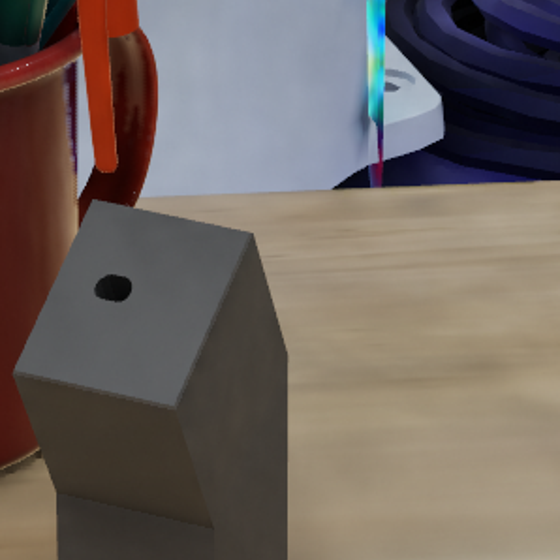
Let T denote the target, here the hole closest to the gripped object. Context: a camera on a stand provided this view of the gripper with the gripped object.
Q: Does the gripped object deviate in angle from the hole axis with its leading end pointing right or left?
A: Left

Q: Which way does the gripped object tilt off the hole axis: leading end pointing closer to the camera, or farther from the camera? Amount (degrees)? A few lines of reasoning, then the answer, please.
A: If it were straight, the gripped object would be seen about 38° from end-on
It's seen about 66° from end-on
Its rear end leans 66 - 38 = 28° farther from the camera, so its leading end points closer to the camera
Answer: Closer, 28°

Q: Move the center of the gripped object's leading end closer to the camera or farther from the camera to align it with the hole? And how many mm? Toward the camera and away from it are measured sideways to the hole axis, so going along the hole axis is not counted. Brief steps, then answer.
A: Leading end at (107, 171), hole at (113, 288)
Gap along the axis ≈ 22.0 mm
Pushed straight in, it lands at (132, 251)
Its miss has a component of 28.9 px farther from the camera
Scale that way ≈ 4.9 px/mm
Offset = 28.9 / 4.9 = 5.9 mm
Answer: Closer, 5.9 mm

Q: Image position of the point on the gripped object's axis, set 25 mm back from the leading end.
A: (94, 27)

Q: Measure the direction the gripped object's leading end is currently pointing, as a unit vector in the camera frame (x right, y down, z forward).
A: [0.06, 0.89, 0.44]

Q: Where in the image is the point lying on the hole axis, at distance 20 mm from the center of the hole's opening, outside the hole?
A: (90, 216)

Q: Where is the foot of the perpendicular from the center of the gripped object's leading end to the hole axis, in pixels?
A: (87, 208)
